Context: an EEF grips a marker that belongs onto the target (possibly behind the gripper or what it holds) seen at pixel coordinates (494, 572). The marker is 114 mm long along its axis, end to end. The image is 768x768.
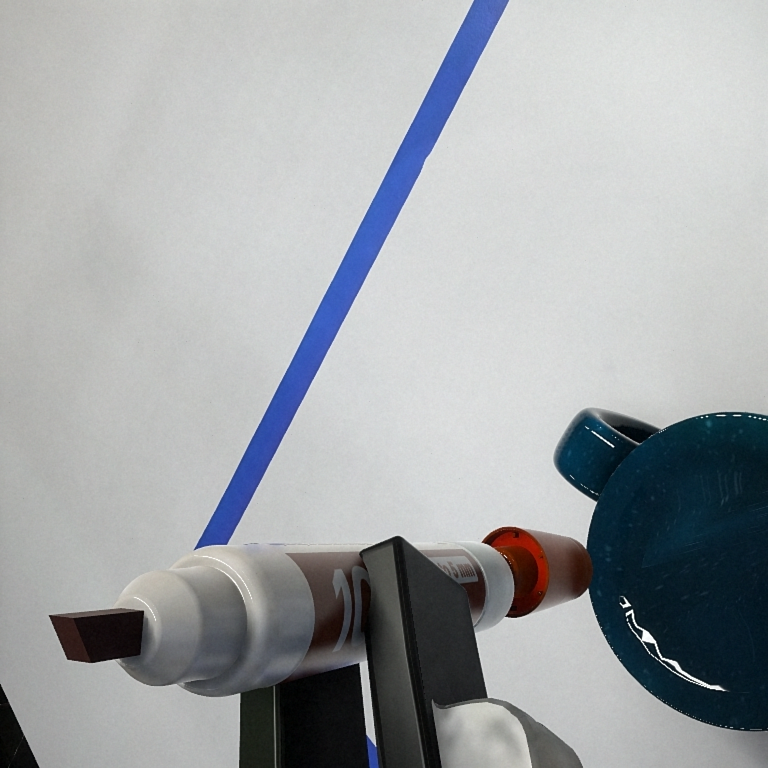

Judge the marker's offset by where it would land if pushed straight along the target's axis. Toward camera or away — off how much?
3.1 mm away from the camera.

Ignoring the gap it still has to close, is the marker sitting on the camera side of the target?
No

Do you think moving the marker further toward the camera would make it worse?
No

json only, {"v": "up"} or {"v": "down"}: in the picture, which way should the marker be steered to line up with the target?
{"v": "up"}

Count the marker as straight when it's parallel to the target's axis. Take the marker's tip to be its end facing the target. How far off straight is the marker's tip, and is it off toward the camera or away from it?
17°, away from the camera
